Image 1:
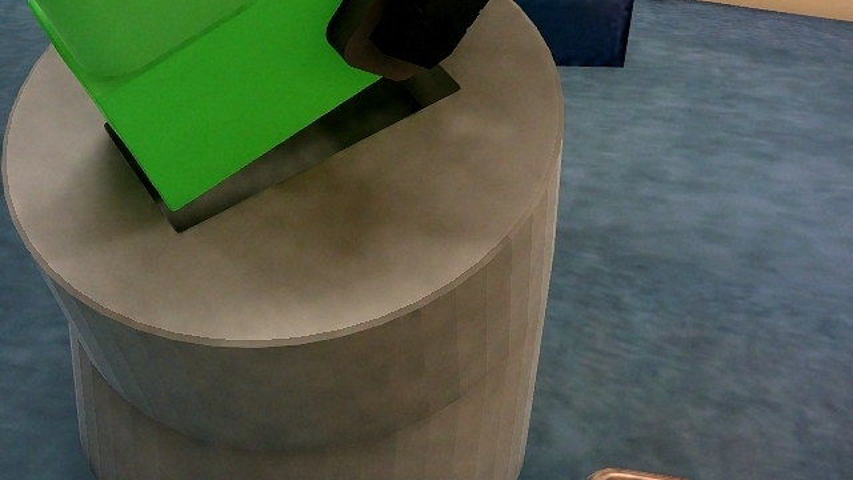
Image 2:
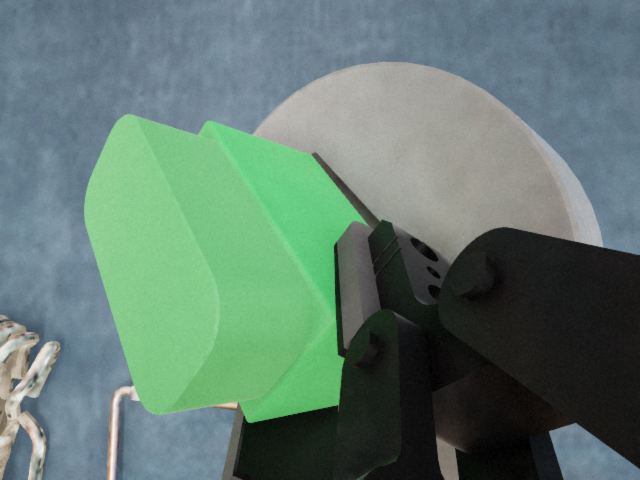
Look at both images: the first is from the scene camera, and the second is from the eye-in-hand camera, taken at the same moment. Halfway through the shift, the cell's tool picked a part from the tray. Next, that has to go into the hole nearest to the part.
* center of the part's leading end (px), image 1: [268, 83]
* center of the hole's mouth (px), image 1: [283, 106]
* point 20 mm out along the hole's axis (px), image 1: [267, 35]
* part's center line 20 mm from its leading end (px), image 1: [237, 17]
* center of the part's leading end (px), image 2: [335, 266]
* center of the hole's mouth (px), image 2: [346, 274]
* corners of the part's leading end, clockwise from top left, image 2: [312, 154], [446, 317], [362, 401], [259, 232]
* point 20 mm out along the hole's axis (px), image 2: [302, 277]
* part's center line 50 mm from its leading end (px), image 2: [165, 246]
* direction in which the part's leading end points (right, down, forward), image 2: [0.68, 0.12, 0.72]
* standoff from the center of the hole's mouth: 6 mm
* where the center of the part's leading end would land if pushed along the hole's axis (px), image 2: [347, 266]
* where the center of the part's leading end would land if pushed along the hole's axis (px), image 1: [273, 104]

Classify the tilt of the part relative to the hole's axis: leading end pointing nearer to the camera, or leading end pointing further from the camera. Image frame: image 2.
nearer

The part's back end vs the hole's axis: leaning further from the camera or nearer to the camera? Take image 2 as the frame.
further

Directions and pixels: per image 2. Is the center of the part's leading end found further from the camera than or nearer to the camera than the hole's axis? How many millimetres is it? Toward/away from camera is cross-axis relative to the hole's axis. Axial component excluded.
0 mm

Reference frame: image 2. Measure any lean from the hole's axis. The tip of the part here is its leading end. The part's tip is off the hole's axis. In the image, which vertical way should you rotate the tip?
Up

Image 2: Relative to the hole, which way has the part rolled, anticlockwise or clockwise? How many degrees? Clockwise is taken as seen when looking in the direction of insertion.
anticlockwise, 0.6 deg

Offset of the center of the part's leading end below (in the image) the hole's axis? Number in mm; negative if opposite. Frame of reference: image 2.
-2
